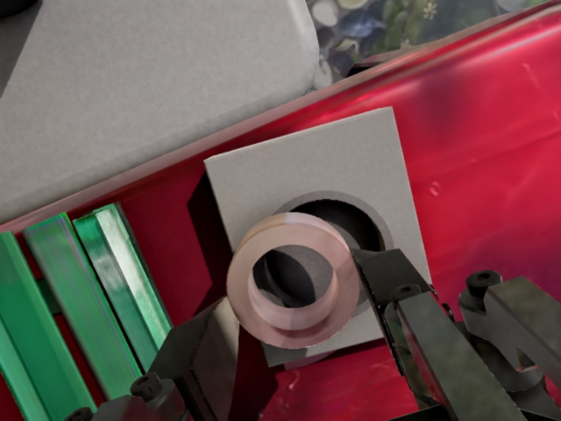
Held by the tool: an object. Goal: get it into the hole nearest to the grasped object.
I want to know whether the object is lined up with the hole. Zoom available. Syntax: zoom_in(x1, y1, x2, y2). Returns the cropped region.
zoom_in(160, 80, 480, 400)
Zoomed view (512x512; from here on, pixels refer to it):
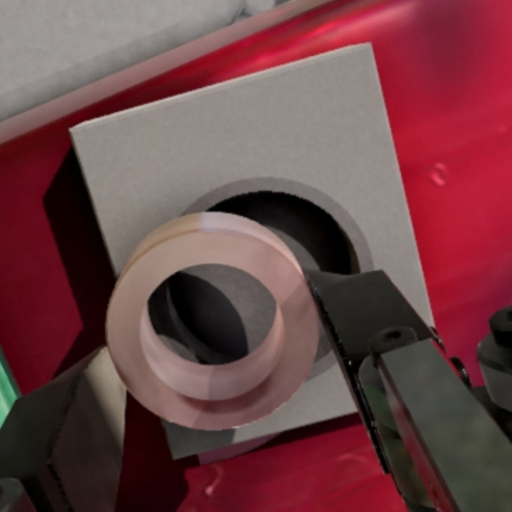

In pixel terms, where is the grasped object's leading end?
(212, 305)

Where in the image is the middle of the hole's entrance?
(263, 287)

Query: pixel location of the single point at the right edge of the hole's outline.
(359, 266)

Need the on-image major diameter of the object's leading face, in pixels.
191 px

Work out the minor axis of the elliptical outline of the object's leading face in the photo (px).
181 px

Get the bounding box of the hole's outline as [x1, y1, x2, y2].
[166, 191, 361, 377]

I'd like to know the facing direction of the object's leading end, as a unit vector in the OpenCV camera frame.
[0.03, -0.20, 0.98]

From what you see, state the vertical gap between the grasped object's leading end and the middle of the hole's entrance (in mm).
10 mm

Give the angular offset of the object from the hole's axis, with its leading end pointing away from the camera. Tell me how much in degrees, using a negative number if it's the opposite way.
1

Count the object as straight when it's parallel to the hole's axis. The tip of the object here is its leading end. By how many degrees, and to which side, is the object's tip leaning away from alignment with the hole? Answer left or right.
2 degrees, right

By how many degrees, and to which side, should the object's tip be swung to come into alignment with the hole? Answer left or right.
2 degrees, left
